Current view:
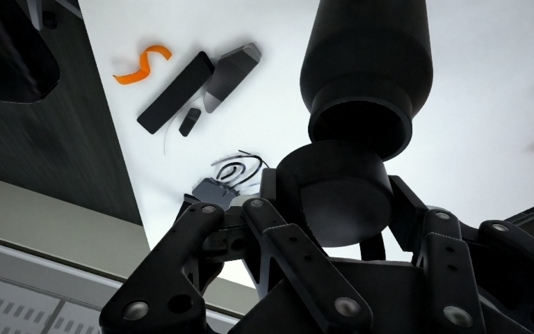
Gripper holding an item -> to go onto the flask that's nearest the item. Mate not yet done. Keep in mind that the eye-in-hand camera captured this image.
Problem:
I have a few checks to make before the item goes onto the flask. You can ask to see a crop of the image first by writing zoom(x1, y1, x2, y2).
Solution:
zoom(150, 44, 440, 334)
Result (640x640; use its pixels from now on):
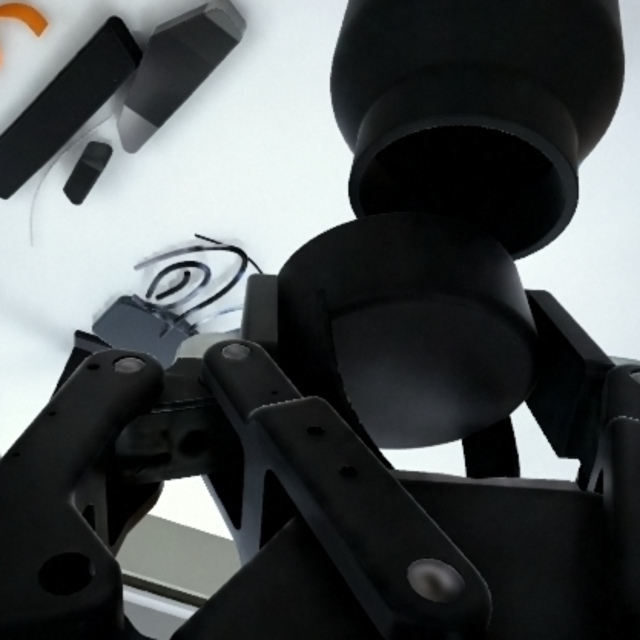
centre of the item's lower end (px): [392, 303]
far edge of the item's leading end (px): [388, 375]
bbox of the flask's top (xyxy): [347, 114, 577, 268]
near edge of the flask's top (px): [472, 114]
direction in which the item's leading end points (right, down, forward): [0.04, -0.71, 0.70]
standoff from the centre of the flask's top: 19.0 mm
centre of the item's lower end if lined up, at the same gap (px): [451, 264]
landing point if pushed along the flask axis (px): [401, 244]
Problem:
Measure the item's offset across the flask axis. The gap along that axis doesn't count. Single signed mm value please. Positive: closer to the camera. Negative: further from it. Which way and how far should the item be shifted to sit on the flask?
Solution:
18.2
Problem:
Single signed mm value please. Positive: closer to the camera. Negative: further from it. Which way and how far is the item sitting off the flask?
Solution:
-18.2
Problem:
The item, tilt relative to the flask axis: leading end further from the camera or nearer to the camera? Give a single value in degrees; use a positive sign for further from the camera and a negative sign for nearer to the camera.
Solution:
7.6
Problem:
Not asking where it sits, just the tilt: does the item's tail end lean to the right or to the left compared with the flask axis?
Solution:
right
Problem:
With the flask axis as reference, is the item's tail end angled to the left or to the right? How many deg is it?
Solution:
12.2° right
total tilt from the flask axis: 14.3°
